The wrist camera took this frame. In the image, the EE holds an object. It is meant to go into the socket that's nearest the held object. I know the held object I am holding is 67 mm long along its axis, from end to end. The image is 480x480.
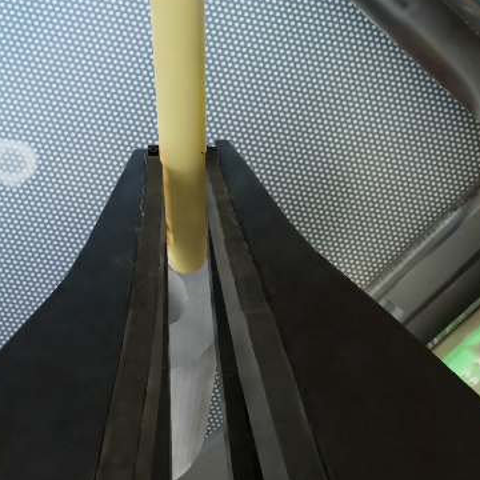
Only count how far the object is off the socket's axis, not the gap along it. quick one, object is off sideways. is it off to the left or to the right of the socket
to the right
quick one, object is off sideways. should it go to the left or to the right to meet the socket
to the left
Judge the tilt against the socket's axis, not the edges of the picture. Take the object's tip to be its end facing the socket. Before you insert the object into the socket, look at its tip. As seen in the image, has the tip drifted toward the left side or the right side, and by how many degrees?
The right side, 5 degrees
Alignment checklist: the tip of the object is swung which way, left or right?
right
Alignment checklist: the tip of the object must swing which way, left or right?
left
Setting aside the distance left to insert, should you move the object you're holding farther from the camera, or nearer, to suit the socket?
Farther
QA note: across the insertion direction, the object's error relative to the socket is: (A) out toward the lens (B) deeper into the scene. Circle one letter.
A
